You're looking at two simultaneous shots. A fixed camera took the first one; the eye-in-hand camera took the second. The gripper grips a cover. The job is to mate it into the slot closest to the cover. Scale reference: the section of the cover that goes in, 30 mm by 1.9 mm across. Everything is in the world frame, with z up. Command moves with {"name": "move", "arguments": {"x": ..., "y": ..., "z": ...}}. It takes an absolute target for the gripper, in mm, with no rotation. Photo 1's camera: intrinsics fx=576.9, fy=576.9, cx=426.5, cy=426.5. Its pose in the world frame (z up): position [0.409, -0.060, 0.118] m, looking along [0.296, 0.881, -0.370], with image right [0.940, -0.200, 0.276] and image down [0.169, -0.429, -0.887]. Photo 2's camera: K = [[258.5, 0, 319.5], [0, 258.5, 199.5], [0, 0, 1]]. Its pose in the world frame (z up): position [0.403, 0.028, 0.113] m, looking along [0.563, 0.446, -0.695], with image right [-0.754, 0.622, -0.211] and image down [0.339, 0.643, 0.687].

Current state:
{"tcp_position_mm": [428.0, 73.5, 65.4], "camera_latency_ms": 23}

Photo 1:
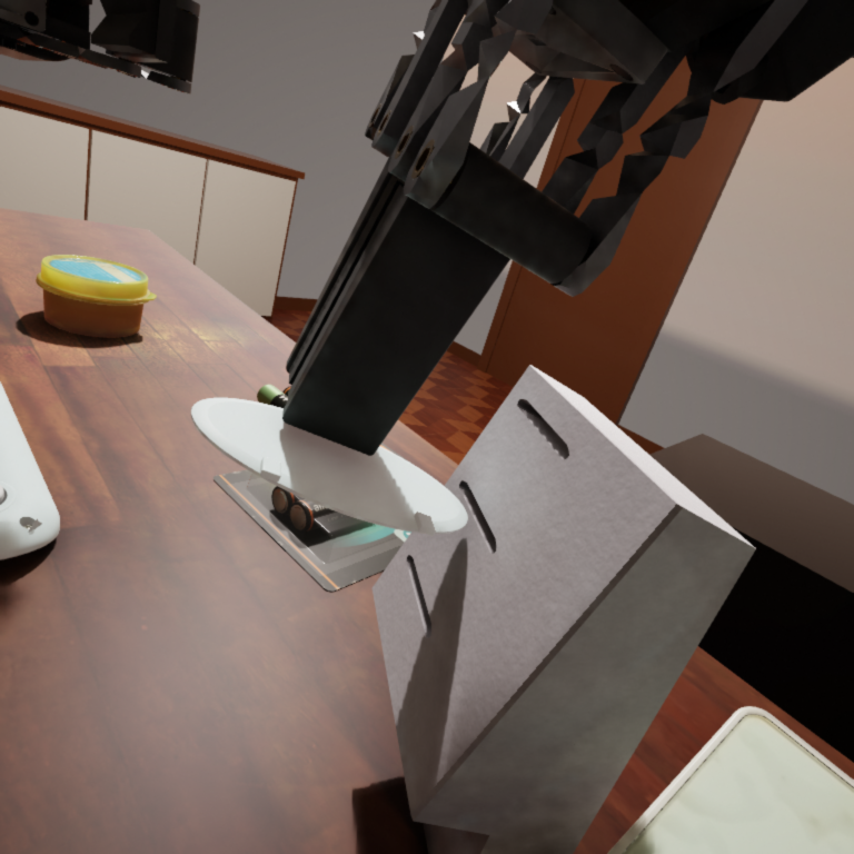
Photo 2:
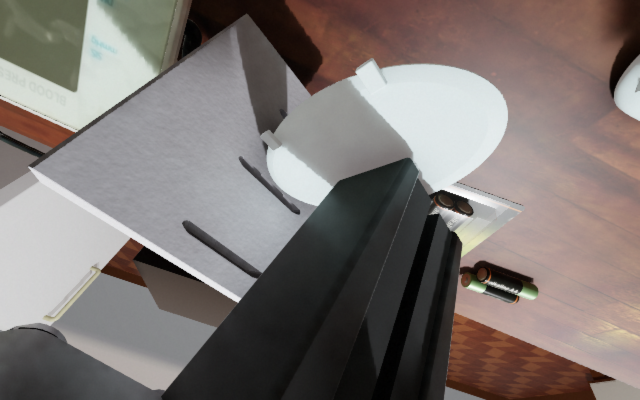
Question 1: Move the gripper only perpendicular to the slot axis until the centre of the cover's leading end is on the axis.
{"name": "move", "arguments": {"x": 428.5, "y": 71.8, "z": 67.1}}
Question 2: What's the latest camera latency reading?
23 ms
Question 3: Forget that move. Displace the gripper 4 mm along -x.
{"name": "move", "arguments": {"x": 424.0, "y": 73.5, "z": 65.4}}
